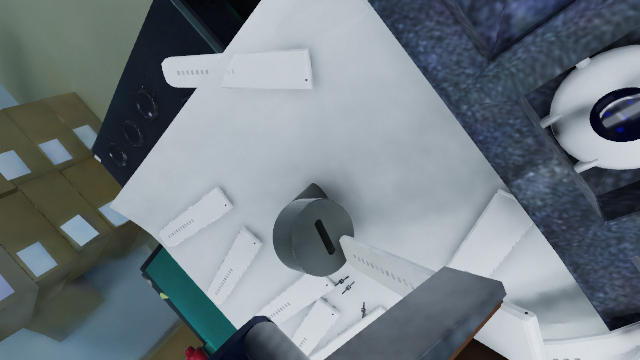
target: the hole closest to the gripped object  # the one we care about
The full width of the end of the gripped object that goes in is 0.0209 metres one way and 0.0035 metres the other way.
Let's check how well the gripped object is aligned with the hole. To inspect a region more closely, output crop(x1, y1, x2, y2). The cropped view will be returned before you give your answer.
crop(270, 180, 450, 360)
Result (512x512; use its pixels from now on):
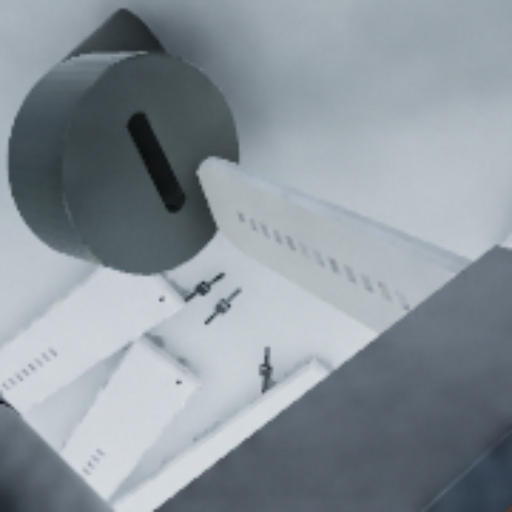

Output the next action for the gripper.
Tilt the gripped object's tail end 8° toward the top of the picture and 11° to the far side, pivoting on its leading end. Twist it 5° counterclockwise, as seen from its tail end. Shift the gripped object 4.6 mm toward the top of the picture and 13.9 mm to the near side. Then guide it straight in.

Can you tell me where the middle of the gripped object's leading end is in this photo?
(209, 194)

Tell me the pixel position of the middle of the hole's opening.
(156, 163)

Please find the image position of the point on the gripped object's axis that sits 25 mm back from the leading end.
(270, 225)

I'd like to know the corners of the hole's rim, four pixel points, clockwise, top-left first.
(123, 121), (142, 108), (188, 202), (170, 217)

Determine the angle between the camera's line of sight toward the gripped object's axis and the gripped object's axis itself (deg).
30

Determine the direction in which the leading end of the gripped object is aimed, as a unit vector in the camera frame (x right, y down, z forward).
[-0.38, -0.05, 0.92]

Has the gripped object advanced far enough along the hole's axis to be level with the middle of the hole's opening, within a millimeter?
yes

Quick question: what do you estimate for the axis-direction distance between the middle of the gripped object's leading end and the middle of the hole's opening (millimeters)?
0.8

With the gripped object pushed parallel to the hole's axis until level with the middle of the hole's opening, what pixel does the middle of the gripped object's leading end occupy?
(207, 193)
